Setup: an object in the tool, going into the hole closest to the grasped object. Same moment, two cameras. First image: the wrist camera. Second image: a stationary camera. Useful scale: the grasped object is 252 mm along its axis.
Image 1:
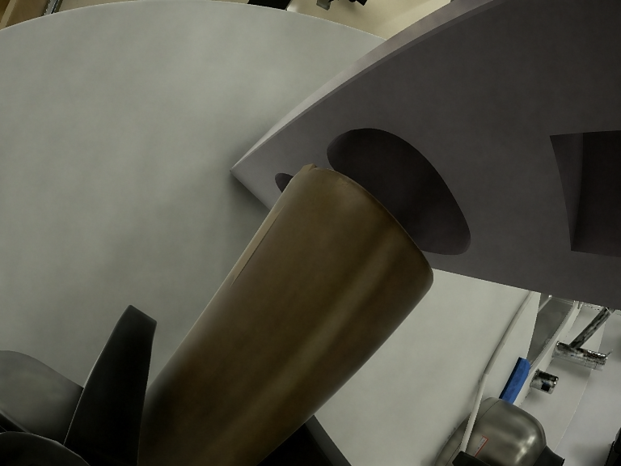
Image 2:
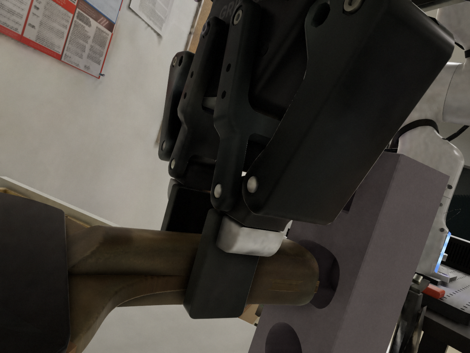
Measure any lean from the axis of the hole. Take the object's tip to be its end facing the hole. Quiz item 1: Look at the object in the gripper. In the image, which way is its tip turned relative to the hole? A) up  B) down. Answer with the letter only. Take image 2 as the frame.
A
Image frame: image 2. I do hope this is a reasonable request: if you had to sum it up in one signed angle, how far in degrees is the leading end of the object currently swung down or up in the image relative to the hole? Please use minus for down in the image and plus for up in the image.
+5°
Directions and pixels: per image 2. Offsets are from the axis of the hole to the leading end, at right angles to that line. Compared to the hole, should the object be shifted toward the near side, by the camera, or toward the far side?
Toward the near side, 1.9 mm.
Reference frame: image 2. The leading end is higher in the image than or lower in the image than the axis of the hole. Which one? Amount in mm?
0.3 mm lower
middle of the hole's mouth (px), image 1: x=397, y=200
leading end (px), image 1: x=369, y=225
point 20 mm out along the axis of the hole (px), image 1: x=341, y=280
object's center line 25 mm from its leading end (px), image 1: x=287, y=328
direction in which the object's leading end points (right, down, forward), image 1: [0.63, -0.77, 0.14]
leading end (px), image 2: x=295, y=270
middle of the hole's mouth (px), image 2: x=310, y=272
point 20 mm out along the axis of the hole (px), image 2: x=278, y=267
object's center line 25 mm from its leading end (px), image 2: x=252, y=269
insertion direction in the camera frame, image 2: [0.84, 0.25, 0.47]
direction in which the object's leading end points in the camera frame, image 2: [0.86, 0.16, 0.49]
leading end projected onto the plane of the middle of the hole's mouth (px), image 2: x=307, y=272
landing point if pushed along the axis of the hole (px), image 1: x=390, y=195
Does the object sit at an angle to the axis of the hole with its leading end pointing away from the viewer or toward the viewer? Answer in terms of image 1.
toward
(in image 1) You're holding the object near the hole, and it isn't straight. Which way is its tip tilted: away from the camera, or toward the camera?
toward
